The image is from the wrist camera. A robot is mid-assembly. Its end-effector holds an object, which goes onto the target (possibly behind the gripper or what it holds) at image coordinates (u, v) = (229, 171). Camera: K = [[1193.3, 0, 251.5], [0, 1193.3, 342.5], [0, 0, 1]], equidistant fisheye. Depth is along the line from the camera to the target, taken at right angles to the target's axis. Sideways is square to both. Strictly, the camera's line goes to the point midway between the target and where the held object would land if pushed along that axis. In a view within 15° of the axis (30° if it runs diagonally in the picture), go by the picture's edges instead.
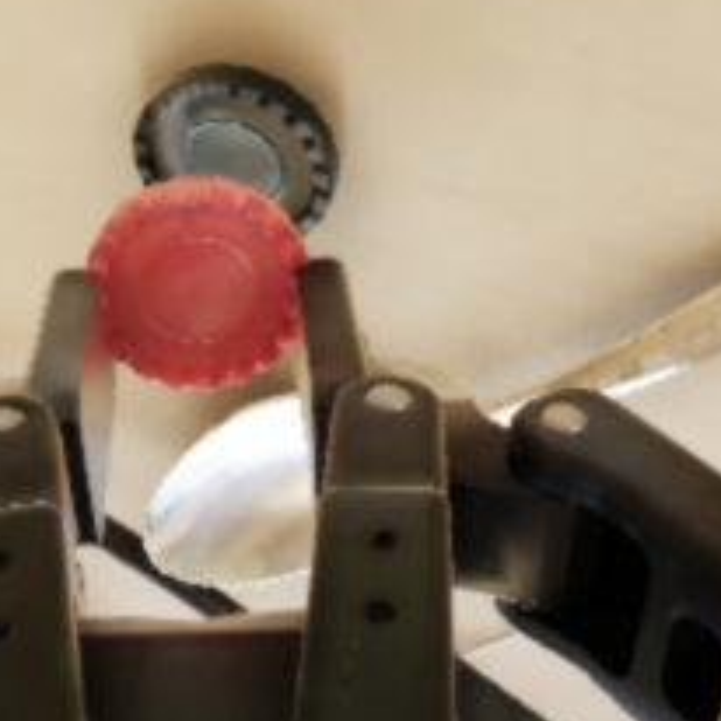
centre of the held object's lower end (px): (197, 277)
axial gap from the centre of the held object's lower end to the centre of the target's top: 18.5 mm
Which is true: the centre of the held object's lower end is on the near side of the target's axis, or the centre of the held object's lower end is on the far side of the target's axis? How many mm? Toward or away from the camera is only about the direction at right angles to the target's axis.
far side, 4.1 mm
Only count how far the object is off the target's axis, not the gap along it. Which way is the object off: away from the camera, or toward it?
away
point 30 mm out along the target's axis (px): (156, 302)
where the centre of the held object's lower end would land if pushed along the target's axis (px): (239, 199)
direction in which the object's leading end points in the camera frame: [-0.06, -0.50, 0.87]
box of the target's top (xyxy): [130, 80, 331, 253]
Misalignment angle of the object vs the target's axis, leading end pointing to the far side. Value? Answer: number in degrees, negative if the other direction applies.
+24
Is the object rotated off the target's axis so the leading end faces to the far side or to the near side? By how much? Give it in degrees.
far side, 24°
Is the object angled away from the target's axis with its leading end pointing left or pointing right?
left
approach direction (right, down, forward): [0.31, -0.68, 0.66]
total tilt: 27°
